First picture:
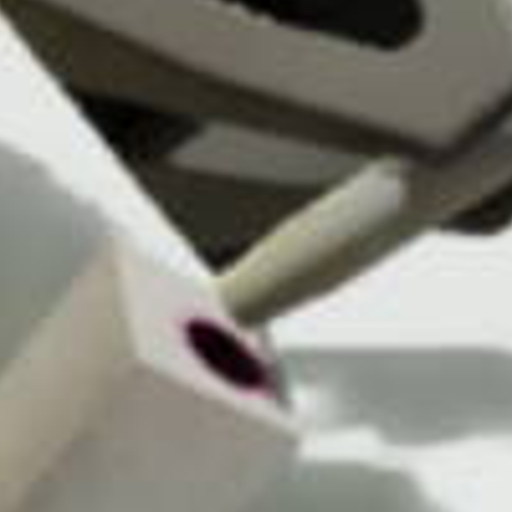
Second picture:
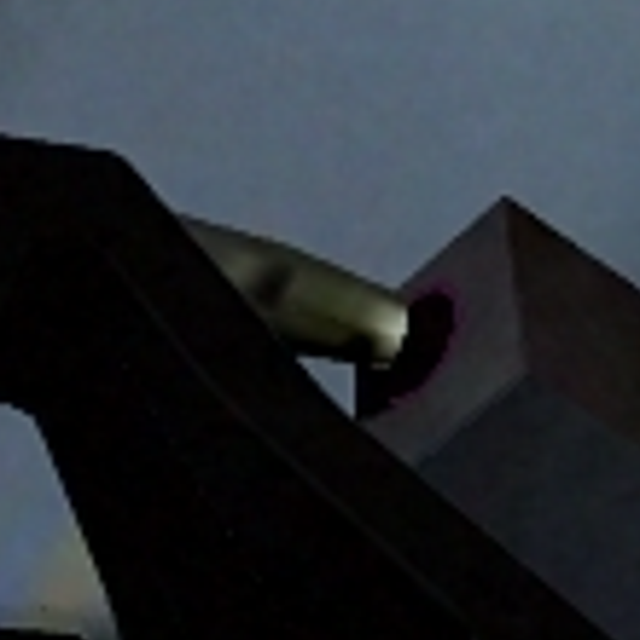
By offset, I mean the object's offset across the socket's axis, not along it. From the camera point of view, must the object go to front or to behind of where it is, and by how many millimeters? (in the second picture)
To behind, 3 mm
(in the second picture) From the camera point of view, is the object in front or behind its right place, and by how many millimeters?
In front, 3 mm
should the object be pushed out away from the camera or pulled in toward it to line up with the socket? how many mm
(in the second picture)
pushed out away from the camera, 3 mm
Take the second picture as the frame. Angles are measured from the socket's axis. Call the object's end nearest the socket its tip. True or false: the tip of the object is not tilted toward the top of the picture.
False
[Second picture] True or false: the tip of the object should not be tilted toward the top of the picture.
True
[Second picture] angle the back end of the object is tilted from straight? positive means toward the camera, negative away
-11°
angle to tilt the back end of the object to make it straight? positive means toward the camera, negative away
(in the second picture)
+11°
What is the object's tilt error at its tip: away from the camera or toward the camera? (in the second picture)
The tip is off by 11° toward the camera.
